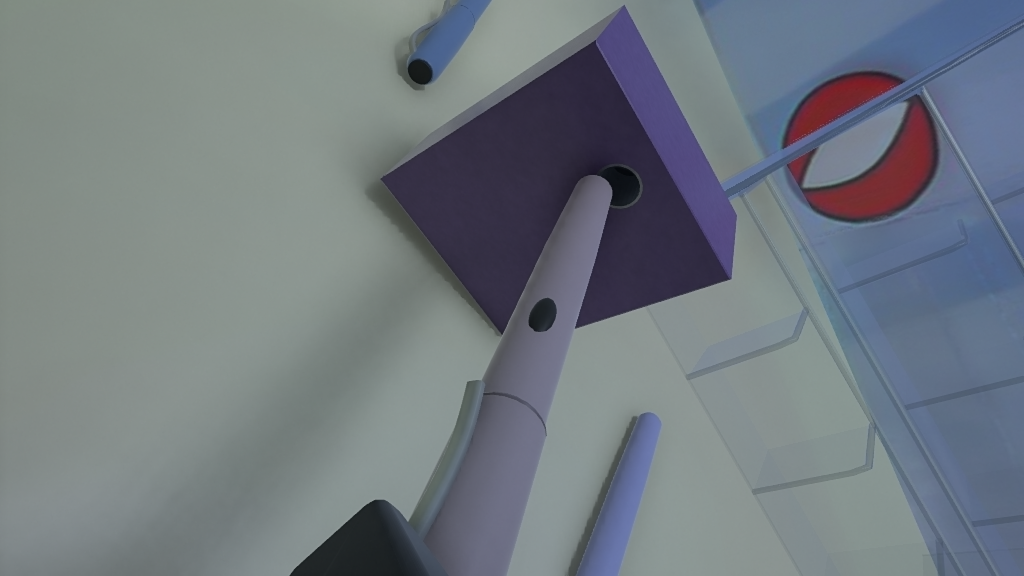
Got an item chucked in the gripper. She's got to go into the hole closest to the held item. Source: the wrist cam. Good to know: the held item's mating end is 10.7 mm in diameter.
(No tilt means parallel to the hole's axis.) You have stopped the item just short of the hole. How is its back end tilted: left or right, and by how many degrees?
Right, 2°

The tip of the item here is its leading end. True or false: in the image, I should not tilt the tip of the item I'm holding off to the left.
True

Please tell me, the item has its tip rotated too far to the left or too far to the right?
Too far to the left.

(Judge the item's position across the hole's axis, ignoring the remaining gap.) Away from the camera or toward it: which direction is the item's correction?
Toward the camera.

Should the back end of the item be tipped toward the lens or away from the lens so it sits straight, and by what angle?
Away from the lens, 4°

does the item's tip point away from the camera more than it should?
yes

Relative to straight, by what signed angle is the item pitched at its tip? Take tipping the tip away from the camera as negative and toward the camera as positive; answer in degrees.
-4°

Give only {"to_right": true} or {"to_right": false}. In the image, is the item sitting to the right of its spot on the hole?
{"to_right": false}

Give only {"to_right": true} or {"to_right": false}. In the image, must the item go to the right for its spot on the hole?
{"to_right": true}

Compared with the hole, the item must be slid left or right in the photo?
Right
